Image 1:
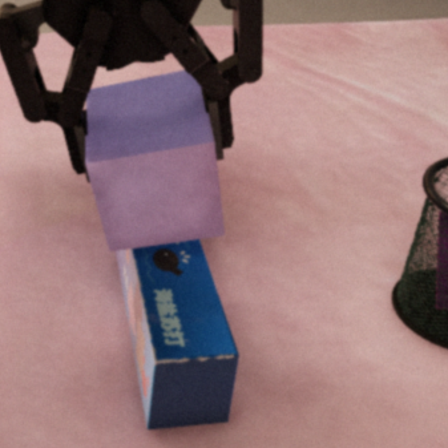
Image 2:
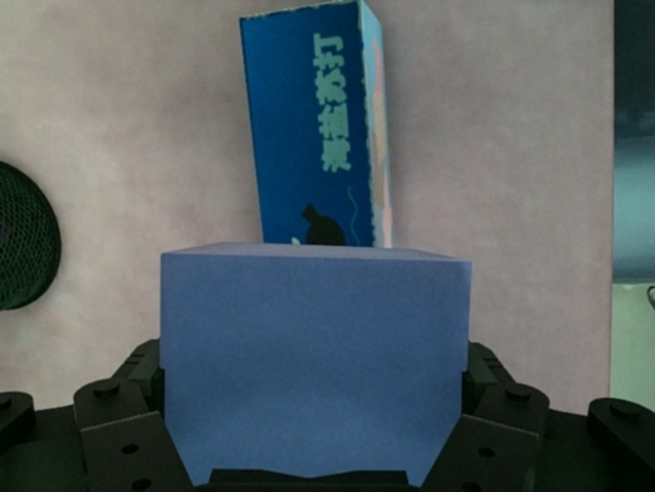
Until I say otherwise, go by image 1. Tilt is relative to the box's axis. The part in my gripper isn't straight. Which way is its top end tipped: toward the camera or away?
Toward the camera.
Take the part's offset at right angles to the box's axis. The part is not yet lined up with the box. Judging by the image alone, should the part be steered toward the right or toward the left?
Toward the right
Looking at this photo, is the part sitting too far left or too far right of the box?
It's sitting too far left.
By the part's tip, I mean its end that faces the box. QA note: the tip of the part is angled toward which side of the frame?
Right
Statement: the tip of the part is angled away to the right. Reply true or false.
true
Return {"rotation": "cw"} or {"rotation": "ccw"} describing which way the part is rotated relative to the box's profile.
{"rotation": "cw"}
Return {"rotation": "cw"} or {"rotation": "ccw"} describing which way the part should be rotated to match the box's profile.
{"rotation": "ccw"}
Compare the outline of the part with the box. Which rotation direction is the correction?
Counterclockwise
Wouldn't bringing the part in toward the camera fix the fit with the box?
Yes
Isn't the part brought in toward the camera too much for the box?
No
